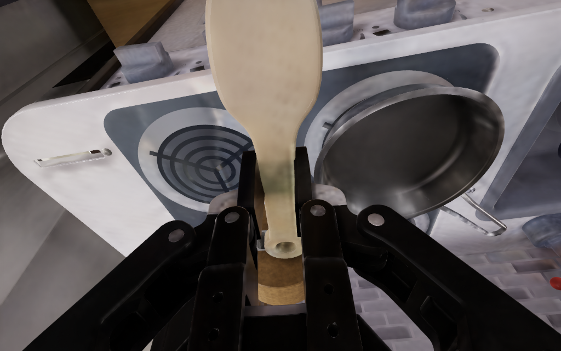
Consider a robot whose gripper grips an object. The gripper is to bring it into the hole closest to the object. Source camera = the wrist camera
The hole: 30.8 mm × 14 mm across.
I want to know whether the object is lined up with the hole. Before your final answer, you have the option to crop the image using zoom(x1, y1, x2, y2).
zoom(180, 120, 390, 330)
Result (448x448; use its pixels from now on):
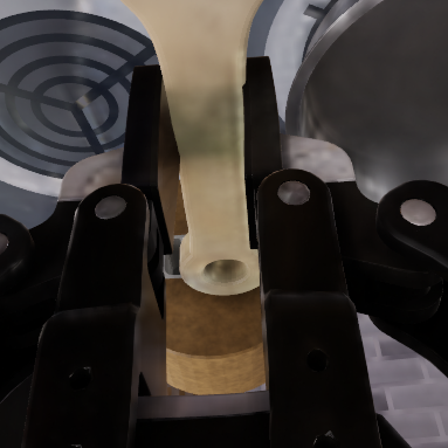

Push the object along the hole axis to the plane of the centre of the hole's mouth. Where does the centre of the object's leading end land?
[227, 284]

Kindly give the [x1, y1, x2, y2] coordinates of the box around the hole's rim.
[164, 234, 258, 274]

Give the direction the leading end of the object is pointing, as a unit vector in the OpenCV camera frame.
[0.07, 0.74, 0.67]

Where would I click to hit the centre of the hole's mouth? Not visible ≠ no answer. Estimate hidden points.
[211, 253]

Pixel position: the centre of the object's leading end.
[227, 283]

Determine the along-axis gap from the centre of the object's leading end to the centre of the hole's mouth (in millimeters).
0.8 mm

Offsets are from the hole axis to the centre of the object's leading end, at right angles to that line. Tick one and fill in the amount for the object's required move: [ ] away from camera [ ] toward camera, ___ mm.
Away from camera, 11.7 mm

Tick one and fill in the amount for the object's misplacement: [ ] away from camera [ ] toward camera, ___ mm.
Toward camera, 11.7 mm

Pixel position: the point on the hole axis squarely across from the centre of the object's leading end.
[211, 252]

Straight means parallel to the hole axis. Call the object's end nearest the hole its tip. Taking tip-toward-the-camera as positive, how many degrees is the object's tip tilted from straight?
3 degrees

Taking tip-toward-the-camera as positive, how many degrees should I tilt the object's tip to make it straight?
-3 degrees

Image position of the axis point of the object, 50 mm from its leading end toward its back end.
[217, 177]

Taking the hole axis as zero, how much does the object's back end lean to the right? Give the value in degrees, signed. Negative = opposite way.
1
